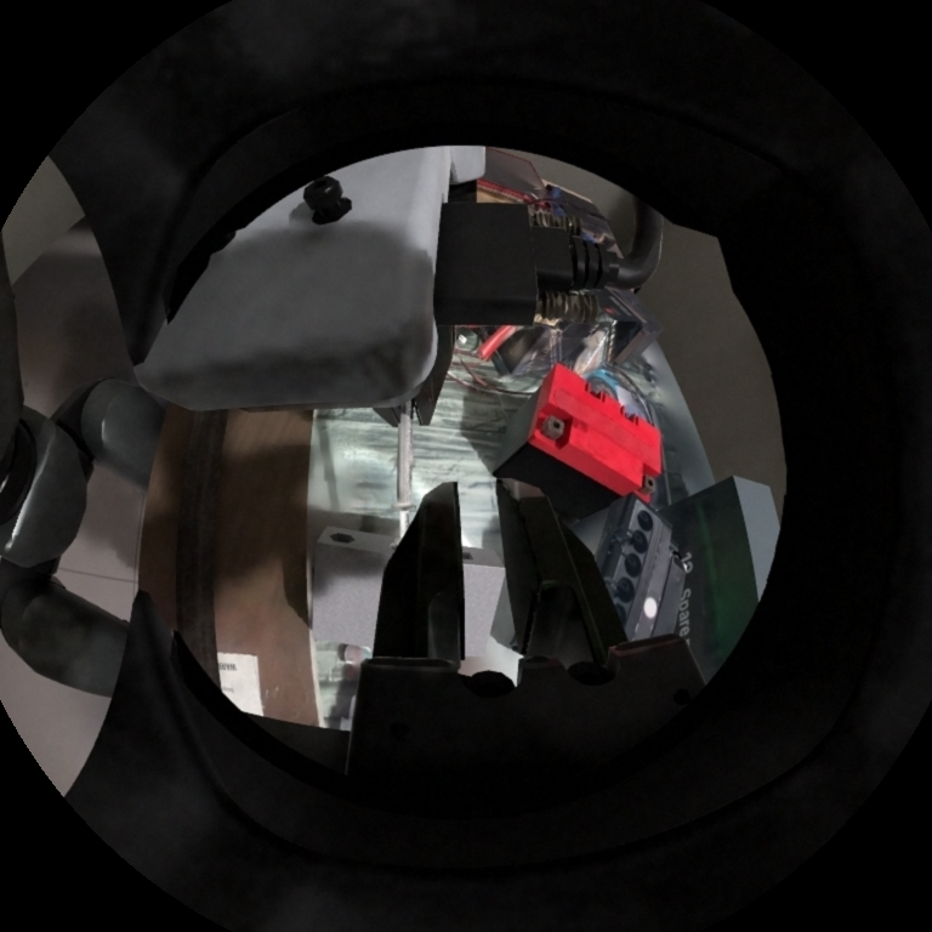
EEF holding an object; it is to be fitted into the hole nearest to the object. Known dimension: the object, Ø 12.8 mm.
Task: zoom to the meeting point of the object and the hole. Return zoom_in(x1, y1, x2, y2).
zoom_in(350, 460, 480, 590)
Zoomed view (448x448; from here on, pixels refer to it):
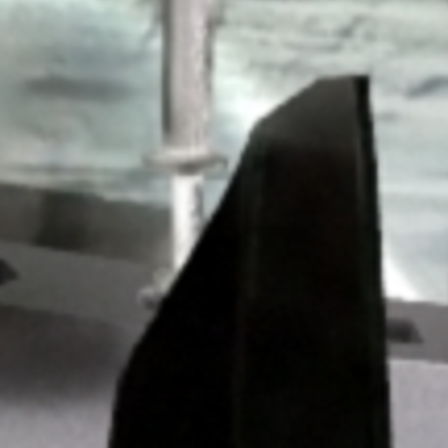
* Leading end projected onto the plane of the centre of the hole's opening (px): [183, 318]
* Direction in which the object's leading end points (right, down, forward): [-0.03, 1.00, 0.07]
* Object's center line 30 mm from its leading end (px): [188, 74]
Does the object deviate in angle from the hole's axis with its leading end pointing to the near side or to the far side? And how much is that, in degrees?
Near side, 4°
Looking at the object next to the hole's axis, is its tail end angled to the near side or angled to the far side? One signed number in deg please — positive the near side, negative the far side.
-4
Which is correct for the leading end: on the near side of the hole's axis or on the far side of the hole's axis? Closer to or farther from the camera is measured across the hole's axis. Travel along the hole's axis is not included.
Near side
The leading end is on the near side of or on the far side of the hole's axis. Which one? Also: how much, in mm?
Near side, 6.2 mm
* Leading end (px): [187, 285]
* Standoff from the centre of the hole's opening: 5.1 mm
